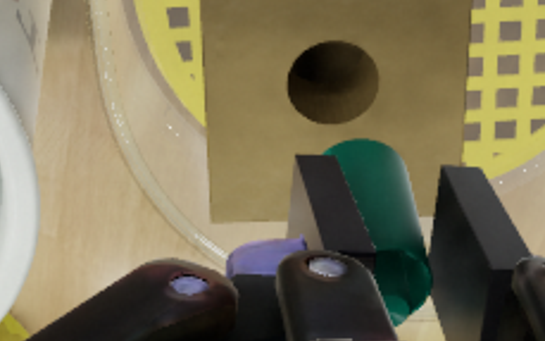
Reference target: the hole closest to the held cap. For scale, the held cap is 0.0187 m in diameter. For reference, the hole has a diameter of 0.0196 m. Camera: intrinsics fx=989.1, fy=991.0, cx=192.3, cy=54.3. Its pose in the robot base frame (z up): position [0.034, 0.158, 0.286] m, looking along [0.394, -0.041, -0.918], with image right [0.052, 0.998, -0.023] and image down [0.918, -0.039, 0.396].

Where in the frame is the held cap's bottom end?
(357, 180)

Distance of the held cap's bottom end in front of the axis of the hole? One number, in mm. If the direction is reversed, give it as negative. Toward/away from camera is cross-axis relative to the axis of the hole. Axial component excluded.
-7

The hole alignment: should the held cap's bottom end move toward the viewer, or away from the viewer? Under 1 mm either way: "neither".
toward

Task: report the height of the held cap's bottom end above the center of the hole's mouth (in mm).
28 mm

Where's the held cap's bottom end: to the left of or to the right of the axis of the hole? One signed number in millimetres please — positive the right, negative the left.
0

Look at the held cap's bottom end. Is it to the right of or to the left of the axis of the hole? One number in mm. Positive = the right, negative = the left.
0

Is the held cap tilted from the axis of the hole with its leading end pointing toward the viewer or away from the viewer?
toward

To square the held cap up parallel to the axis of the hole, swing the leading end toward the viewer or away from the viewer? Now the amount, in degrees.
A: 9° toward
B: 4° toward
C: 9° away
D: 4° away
D

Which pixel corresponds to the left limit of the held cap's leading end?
(309, 191)

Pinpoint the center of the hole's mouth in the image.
(332, 83)

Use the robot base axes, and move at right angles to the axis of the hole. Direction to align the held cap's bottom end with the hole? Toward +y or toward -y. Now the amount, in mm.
-y, 2 mm

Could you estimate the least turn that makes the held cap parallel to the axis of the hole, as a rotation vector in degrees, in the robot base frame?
[0, -4, 0]

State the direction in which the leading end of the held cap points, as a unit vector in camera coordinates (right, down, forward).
[0.02, -0.46, 0.89]

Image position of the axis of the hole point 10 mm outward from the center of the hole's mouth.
(338, 104)

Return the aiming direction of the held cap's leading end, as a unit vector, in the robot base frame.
[-0.07, 0.00, -1.00]

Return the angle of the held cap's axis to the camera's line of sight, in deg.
35°

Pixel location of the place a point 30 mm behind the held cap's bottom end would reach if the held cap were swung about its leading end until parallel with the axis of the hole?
(382, 275)

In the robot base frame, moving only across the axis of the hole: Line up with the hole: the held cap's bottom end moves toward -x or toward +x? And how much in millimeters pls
-x, 7 mm

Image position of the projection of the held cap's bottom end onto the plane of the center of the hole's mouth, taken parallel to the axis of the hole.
(340, 113)

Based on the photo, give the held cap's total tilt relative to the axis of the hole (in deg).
4°
